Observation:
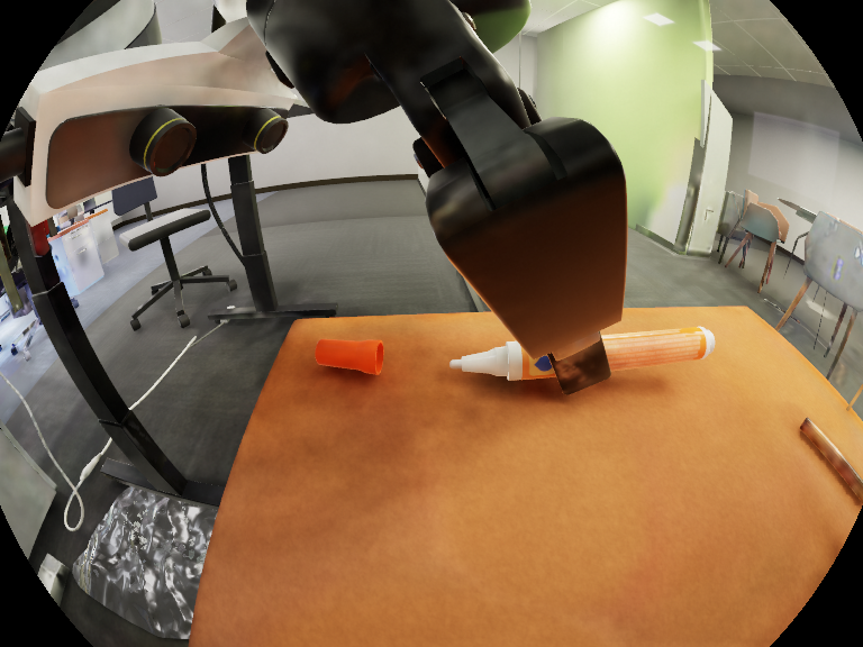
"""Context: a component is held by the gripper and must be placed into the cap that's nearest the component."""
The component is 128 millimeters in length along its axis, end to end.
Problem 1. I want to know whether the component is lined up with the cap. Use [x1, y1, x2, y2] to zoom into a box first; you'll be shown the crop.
[350, 230, 550, 430]
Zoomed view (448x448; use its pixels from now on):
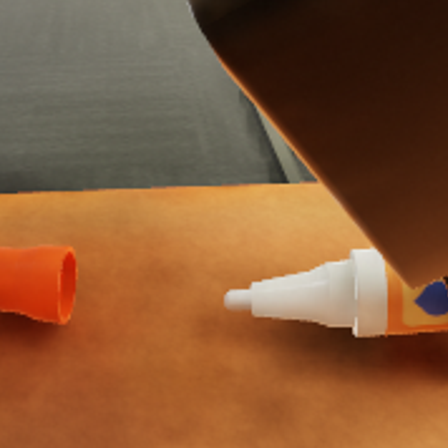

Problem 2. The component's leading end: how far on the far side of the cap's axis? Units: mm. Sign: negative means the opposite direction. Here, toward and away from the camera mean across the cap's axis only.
2

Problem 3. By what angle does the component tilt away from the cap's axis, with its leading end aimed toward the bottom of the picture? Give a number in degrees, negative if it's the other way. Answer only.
7

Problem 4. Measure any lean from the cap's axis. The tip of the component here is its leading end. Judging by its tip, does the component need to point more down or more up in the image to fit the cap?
up

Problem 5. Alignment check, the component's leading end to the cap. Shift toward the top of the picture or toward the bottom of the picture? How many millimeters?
up, 1 mm

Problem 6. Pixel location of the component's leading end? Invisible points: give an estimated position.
(225, 301)

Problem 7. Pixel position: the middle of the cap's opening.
(67, 285)

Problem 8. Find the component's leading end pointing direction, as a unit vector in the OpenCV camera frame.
[-0.99, 0.06, 0.13]

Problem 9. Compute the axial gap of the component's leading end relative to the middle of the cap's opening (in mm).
30 mm

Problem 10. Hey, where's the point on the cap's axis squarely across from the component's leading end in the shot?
(225, 298)

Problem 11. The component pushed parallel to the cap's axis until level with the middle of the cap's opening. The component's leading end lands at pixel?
(69, 288)

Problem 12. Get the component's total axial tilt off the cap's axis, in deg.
8 degrees
